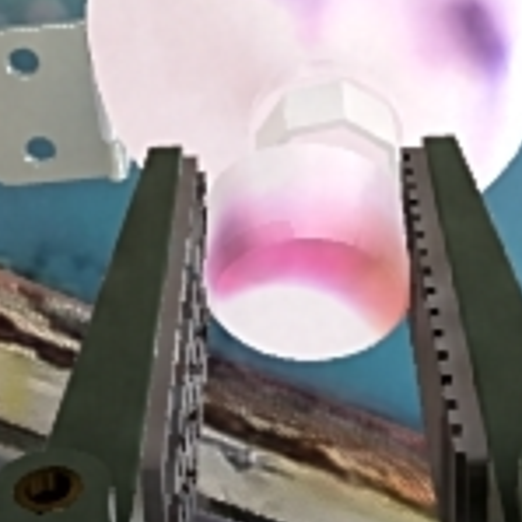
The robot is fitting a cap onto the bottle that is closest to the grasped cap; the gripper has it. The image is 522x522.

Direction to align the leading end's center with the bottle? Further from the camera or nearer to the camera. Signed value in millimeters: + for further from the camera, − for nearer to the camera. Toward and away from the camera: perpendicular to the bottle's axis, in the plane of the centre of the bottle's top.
+3.2
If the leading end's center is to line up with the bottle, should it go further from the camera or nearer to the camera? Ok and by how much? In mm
further, 3.2 mm
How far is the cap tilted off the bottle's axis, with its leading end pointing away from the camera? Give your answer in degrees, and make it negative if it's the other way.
-13.6
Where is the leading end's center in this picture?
[304, 213]
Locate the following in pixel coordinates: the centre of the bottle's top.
[330, 185]
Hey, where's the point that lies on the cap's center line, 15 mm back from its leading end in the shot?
[307, 296]
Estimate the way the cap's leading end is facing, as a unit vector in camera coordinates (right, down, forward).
[0.00, -0.59, 0.80]
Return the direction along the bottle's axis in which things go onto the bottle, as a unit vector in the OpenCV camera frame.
[0.01, -0.39, 0.92]
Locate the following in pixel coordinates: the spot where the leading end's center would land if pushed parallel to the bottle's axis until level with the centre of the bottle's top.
[302, 168]
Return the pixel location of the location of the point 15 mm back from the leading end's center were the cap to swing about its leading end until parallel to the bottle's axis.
[306, 276]
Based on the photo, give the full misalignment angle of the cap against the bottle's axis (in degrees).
13.6°
